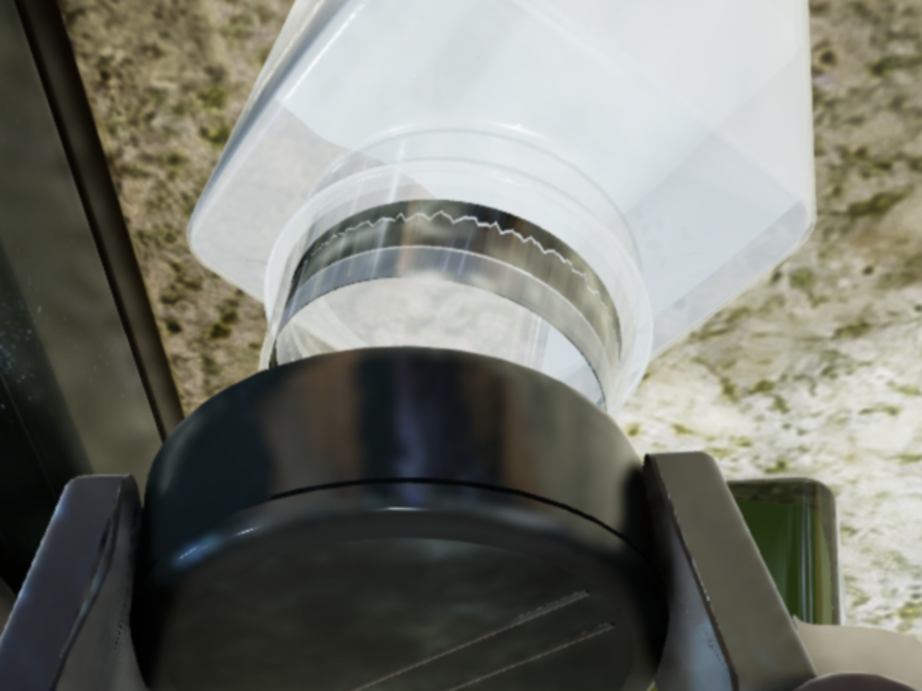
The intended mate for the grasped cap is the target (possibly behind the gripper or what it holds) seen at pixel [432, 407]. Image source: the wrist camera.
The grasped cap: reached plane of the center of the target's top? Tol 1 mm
No
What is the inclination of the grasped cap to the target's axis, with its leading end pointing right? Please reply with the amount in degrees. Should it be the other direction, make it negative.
-13
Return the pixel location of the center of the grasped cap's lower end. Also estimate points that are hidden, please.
(393, 512)
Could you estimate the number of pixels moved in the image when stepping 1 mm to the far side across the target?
5.0
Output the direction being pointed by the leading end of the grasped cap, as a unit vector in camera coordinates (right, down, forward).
[0.02, -0.77, 0.64]
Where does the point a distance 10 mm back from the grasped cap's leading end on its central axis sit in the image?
(395, 589)
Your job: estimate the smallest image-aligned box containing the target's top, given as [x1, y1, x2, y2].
[257, 268, 617, 520]
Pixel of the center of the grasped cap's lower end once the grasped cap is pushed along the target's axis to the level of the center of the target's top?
(438, 333)
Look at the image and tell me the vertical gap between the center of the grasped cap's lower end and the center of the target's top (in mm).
29
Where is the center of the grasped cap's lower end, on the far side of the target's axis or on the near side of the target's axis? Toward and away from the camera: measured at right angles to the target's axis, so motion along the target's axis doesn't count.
Near side
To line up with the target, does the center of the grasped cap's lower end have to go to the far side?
Yes
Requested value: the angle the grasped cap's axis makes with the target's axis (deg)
13
